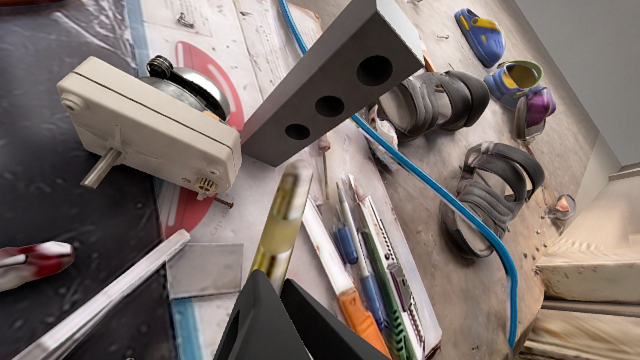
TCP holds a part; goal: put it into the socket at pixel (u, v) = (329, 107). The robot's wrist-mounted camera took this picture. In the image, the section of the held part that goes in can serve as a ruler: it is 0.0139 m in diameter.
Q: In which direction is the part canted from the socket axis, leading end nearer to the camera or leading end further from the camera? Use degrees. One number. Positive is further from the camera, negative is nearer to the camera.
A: -1.0
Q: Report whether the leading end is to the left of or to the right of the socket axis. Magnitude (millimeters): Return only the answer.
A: 11 mm left
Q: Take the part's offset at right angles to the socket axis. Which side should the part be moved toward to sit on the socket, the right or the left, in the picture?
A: right
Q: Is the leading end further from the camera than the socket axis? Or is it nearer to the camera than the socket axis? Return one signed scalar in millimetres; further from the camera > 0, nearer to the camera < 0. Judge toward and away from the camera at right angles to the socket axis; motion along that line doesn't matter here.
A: 3
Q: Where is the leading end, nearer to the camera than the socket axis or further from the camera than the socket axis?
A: further
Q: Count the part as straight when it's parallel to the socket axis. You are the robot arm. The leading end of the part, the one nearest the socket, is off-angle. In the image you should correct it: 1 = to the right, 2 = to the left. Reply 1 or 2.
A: 2
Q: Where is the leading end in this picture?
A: [302, 162]
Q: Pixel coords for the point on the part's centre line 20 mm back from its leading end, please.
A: [290, 199]
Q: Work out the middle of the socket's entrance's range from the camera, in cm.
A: 13.3 cm
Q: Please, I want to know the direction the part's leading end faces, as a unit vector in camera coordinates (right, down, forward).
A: [0.22, -0.87, 0.44]
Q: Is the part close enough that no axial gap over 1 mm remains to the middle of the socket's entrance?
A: no
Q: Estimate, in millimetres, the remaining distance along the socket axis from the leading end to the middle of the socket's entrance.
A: 35 mm
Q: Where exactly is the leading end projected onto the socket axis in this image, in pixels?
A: [326, 161]
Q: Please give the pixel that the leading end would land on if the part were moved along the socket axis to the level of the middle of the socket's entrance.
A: [308, 108]
